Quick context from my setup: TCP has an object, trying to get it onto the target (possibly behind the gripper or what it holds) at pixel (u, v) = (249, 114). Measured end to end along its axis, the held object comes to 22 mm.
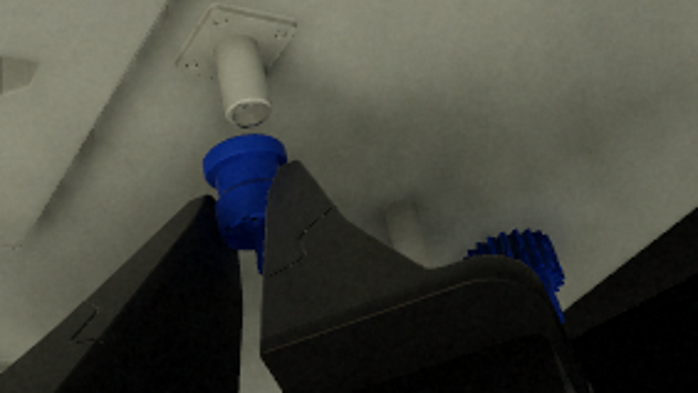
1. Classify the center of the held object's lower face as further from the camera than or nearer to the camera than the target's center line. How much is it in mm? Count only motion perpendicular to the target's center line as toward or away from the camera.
0 mm
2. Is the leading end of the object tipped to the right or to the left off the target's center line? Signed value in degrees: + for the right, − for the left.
-2
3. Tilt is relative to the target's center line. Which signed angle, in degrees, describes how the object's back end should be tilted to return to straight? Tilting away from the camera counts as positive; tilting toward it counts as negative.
-5°
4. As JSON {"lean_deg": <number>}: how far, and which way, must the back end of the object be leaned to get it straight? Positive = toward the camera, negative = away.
{"lean_deg": 5}
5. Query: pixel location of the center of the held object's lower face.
(243, 155)
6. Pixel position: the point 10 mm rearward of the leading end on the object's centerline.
(255, 206)
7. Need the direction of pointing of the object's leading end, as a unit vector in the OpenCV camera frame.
[-0.18, -0.80, 0.57]
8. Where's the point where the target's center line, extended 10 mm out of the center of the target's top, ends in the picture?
(258, 160)
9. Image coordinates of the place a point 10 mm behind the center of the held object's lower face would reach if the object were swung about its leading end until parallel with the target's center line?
(252, 204)
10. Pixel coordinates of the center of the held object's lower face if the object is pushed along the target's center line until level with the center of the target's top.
(235, 118)
